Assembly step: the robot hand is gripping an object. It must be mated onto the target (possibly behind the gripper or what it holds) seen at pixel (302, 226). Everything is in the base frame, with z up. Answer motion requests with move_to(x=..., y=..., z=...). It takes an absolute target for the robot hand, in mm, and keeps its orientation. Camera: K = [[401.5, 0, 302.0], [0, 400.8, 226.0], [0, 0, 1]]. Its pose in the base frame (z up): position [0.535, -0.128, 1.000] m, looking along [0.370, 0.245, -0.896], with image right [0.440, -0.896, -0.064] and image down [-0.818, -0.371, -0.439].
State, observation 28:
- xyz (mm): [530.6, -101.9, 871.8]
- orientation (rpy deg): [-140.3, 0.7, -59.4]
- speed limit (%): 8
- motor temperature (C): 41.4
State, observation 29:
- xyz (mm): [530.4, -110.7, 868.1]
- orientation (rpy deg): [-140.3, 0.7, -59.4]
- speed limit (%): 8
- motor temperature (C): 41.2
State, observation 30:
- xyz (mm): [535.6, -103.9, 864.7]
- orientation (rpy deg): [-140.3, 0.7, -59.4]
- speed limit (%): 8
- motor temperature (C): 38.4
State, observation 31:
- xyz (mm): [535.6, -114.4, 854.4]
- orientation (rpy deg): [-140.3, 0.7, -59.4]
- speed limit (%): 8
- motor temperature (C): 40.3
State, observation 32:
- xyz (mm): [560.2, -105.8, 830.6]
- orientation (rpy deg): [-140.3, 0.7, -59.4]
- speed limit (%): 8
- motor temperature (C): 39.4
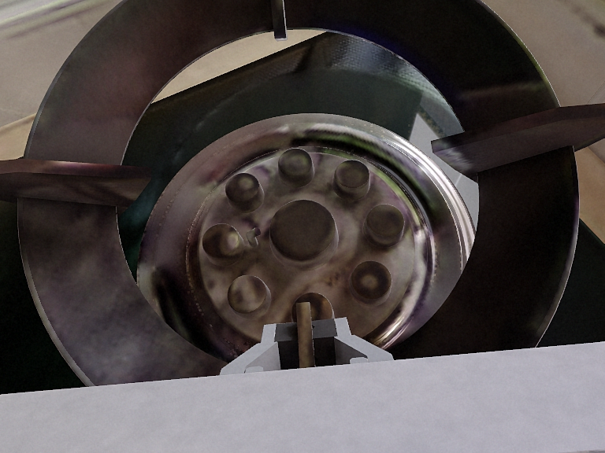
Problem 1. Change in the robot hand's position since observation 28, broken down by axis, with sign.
[29.6, -3.9, -41.2]

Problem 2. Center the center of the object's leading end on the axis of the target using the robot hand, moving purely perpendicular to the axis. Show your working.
Now at [560.2, -105.8, 830.6]
Move by [0.4, -0.1, 0.0]
x: 560.2 + 0.4 = 560.6
y: -105.8 - 0.1 = -105.9
z: 830.6 + 0.0 = 830.6
Answer: move_to(x=560.6, y=-105.9, z=830.6)

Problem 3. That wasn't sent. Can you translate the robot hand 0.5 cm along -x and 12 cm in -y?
move_to(x=555.2, y=-225.8, z=830.6)
